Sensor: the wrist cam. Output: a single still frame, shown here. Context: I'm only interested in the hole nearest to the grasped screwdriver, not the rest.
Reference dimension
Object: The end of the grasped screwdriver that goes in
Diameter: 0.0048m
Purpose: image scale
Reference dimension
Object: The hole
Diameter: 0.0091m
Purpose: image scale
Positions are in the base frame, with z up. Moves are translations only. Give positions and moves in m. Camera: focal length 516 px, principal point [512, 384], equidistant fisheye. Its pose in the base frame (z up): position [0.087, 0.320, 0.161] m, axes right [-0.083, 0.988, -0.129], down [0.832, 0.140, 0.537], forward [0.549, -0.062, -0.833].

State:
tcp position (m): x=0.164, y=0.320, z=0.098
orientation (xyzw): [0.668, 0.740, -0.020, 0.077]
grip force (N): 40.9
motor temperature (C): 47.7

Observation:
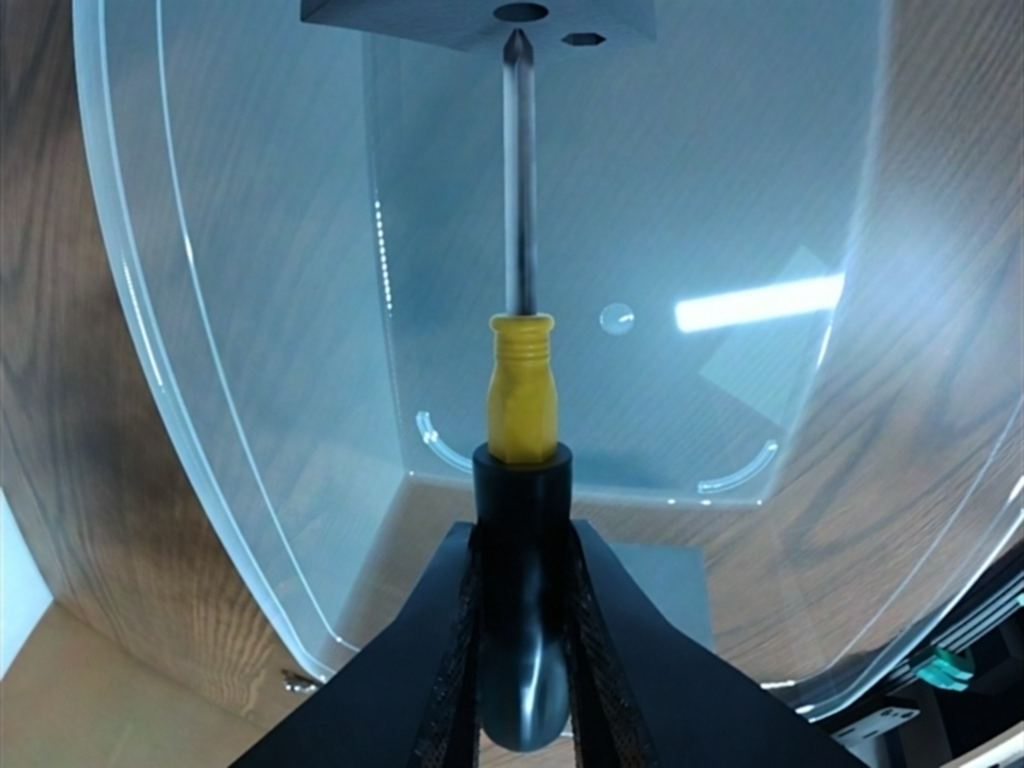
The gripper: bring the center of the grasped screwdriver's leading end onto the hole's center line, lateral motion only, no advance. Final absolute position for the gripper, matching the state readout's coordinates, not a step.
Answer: x=0.164, y=0.321, z=0.098
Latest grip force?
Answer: 40.9 N
